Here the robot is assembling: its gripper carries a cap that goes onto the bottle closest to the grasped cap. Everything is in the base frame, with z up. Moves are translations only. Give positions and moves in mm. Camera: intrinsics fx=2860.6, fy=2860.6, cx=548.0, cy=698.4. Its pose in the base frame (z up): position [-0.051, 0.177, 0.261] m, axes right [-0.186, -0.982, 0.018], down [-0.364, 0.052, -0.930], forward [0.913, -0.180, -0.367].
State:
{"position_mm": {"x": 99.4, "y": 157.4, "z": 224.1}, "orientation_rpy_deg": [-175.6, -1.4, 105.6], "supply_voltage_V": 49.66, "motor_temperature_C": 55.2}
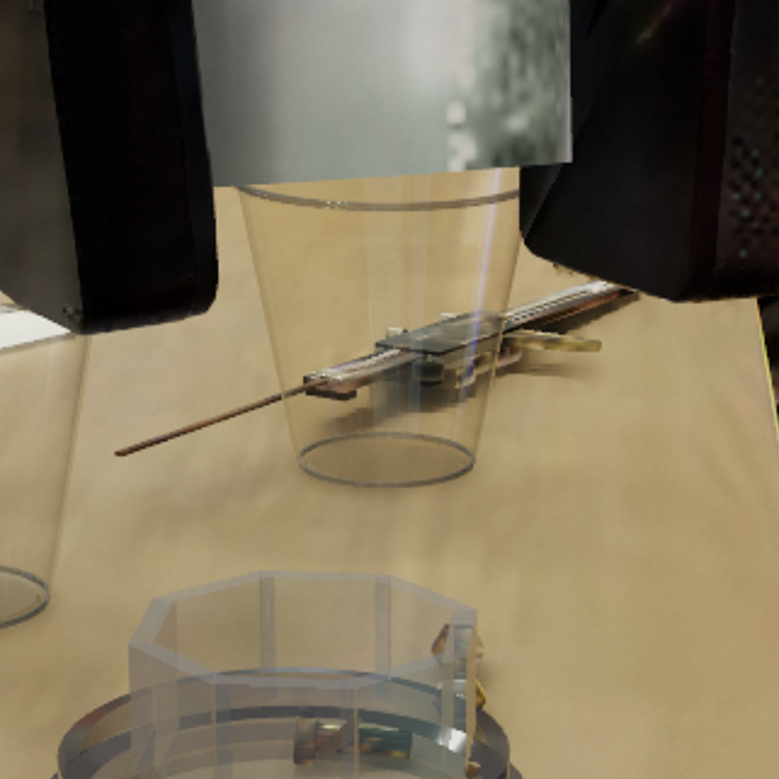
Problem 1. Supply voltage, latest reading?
49.66 V
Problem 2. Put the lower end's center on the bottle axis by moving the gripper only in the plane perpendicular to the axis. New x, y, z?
{"x": 103.2, "y": 159.1, "z": 224.1}
